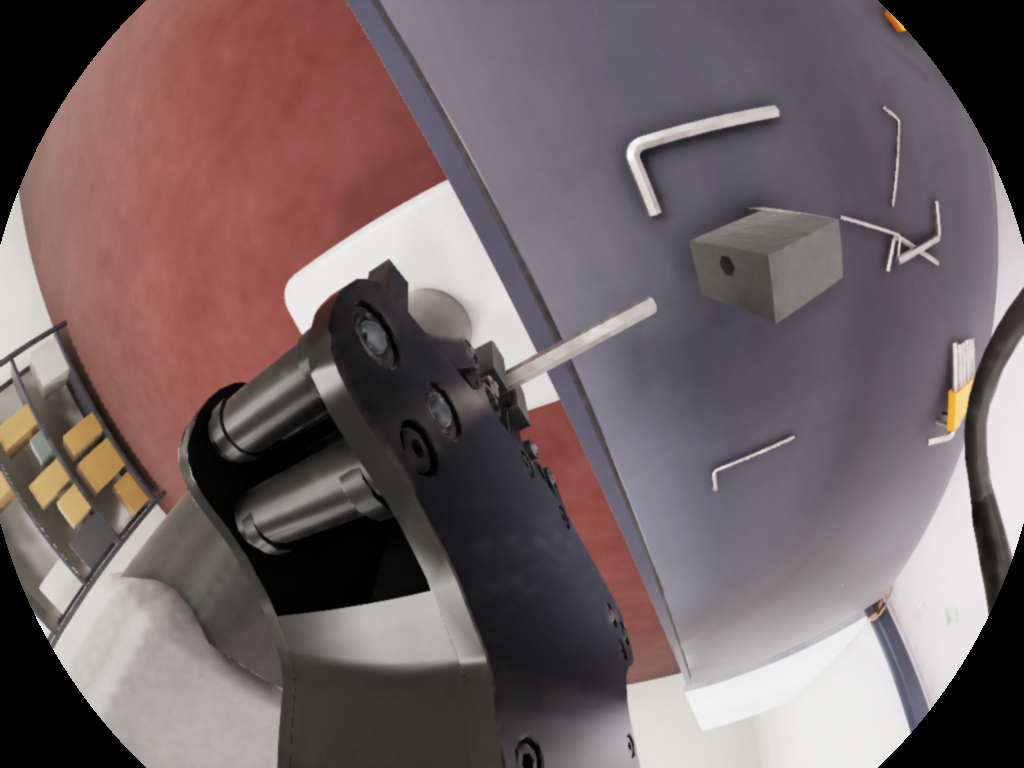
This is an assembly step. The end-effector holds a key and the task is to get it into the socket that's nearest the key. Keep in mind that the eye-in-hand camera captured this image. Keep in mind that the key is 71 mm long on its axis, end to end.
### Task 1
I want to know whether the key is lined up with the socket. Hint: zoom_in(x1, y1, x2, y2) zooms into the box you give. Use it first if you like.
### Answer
zoom_in(530, 180, 830, 480)
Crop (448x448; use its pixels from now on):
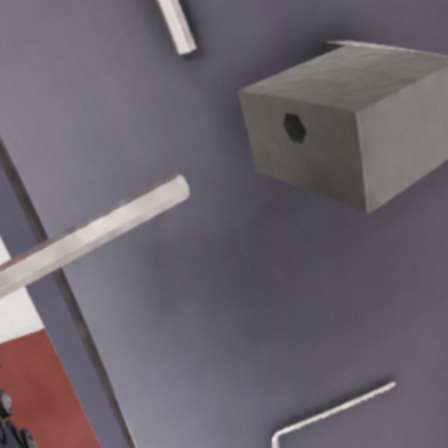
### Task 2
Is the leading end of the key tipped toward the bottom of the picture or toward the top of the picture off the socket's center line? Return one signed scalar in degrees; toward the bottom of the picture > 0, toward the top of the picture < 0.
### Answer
-1
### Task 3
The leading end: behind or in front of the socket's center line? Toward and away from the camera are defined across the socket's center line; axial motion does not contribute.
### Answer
in front
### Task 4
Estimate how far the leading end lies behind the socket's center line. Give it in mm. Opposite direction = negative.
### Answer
-4.1
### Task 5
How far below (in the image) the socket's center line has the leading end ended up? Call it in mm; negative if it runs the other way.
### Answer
0.0
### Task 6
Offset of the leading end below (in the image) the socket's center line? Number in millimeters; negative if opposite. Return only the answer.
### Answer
0.0
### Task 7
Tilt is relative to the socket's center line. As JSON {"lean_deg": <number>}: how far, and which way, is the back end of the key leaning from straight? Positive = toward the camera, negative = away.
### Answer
{"lean_deg": -5}
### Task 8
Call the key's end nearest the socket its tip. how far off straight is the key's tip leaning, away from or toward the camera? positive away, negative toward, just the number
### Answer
-5°
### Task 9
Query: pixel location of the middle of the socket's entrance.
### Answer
[294, 128]
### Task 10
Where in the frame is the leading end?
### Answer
[182, 184]
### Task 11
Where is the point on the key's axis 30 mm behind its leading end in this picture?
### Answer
[40, 260]
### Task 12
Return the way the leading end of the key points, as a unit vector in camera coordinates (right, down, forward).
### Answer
[0.88, -0.47, -0.08]
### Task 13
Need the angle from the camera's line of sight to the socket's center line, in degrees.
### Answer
51°
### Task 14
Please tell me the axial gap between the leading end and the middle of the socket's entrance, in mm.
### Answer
33.2 mm
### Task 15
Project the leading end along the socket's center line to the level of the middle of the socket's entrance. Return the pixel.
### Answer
[304, 123]
